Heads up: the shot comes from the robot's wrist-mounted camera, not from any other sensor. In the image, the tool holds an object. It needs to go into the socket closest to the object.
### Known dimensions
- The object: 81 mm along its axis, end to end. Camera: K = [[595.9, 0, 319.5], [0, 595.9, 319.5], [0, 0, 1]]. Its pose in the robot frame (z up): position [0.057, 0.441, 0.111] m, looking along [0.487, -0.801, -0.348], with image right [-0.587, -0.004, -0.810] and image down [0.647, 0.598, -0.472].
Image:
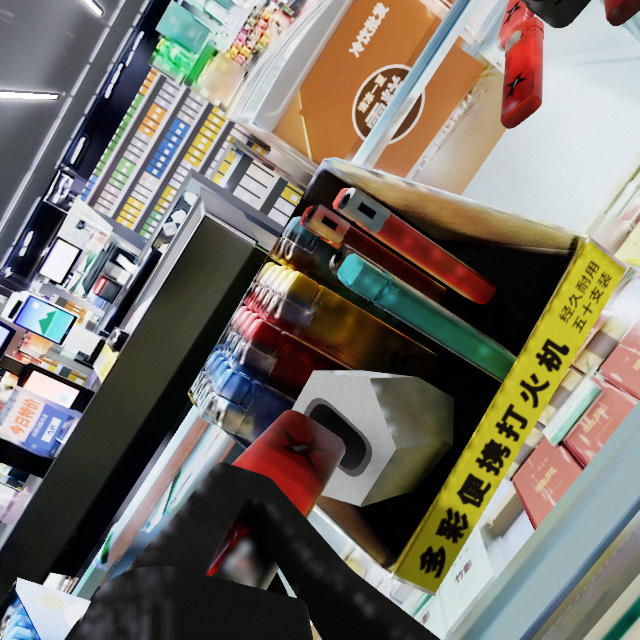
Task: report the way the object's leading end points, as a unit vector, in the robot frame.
[0.21, -0.86, -0.46]

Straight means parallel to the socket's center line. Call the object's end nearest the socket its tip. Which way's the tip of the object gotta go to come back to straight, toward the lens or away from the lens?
Toward

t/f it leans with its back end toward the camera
true

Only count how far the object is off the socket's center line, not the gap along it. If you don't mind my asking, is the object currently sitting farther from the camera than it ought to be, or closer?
closer

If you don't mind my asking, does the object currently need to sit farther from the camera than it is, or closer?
farther

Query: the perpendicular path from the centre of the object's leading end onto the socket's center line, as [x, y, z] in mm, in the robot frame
[3.0, 0.2, 0.1]

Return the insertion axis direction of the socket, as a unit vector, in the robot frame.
[0.07, -0.59, -0.80]

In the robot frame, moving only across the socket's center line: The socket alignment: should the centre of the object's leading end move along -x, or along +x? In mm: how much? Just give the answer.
+x, 3.0 mm
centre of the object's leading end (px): [312, 434]
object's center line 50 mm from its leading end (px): [257, 507]
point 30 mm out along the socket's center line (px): [276, 444]
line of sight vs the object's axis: 25.6°
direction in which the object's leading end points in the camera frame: [0.25, -0.16, 0.95]
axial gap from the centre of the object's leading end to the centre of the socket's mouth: 15.3 mm
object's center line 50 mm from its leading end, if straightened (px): [189, 451]
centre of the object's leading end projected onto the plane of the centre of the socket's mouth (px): [340, 431]
